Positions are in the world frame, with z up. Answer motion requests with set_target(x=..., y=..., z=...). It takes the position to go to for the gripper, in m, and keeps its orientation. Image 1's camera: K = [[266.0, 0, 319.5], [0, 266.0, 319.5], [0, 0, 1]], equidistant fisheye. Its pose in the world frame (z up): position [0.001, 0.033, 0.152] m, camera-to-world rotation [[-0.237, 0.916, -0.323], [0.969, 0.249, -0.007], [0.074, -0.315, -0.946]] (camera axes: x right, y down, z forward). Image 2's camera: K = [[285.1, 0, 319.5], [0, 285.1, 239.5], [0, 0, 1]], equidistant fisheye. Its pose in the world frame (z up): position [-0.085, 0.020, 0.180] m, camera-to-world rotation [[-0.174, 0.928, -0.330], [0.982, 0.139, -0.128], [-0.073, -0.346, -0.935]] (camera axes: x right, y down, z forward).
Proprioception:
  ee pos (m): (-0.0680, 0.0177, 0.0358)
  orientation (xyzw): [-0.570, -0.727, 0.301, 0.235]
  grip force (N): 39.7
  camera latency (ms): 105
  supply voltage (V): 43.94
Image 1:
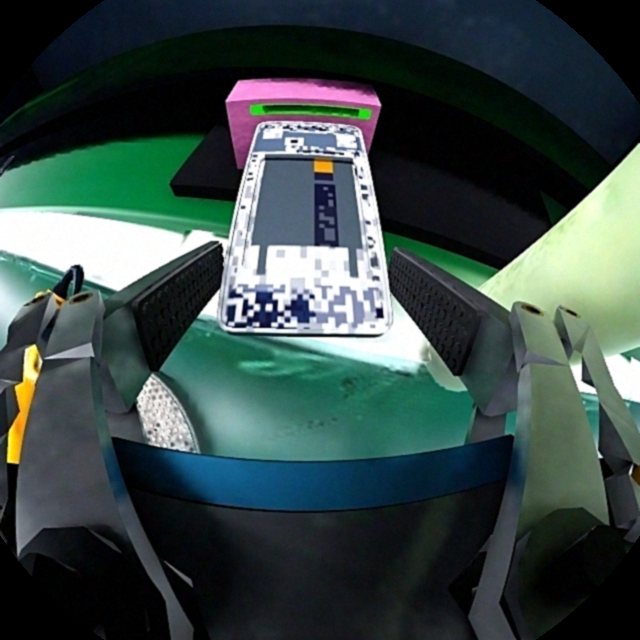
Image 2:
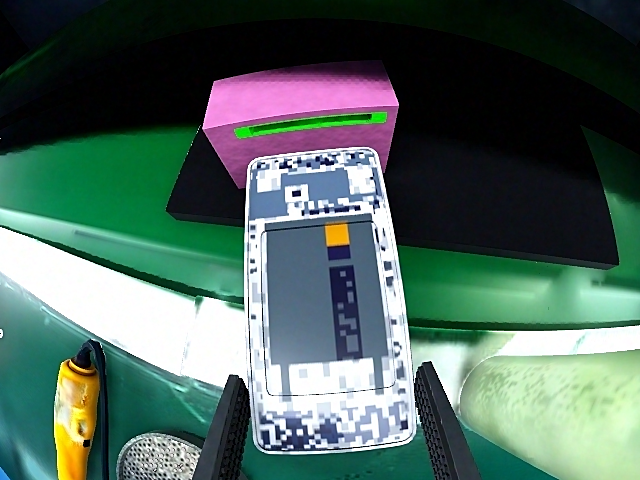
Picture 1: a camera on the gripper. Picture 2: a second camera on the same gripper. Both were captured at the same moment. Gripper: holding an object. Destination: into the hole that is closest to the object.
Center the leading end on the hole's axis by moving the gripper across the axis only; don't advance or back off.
set_target(x=-0.0682, y=0.0183, z=0.0397)

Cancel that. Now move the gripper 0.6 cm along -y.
set_target(x=-0.0680, y=0.0117, z=0.0358)
